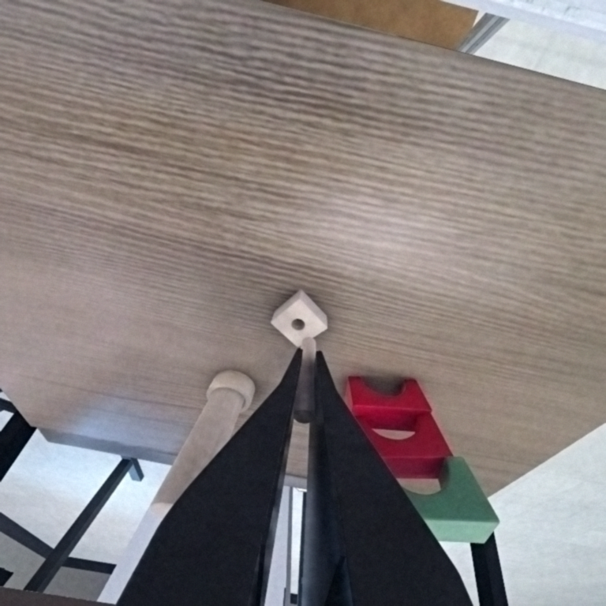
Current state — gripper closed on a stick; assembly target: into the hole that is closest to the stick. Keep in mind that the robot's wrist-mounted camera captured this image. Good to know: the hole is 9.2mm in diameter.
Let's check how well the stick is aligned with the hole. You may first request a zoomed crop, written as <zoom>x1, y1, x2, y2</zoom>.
<zoom>260, 300, 360, 400</zoom>
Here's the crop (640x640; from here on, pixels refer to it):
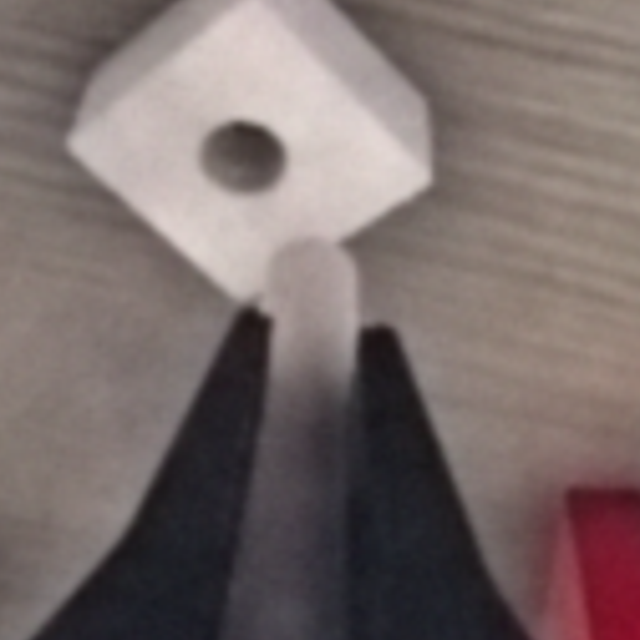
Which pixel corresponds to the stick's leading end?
(311, 272)
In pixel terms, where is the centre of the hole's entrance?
(242, 161)
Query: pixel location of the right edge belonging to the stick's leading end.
(356, 277)
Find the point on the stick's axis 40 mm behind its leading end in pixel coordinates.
(288, 629)
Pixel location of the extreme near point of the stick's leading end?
(316, 235)
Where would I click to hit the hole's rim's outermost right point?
(286, 166)
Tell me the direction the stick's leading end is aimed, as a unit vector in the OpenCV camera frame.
[0.07, -0.45, 0.89]
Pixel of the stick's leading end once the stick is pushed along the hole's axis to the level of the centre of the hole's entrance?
(317, 178)
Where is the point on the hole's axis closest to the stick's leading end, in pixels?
(227, 252)
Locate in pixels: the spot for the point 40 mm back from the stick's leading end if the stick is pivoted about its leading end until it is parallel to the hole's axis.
(286, 635)
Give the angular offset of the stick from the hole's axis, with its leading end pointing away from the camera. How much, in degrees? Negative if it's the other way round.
1
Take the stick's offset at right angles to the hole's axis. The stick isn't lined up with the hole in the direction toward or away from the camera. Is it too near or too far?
Too far
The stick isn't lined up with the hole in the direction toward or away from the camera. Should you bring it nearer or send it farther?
Nearer
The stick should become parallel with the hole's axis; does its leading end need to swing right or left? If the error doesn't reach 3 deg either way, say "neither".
neither
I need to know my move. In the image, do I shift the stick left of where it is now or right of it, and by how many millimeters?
Left of it, 8.4 mm
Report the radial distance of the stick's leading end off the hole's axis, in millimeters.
8.5 mm
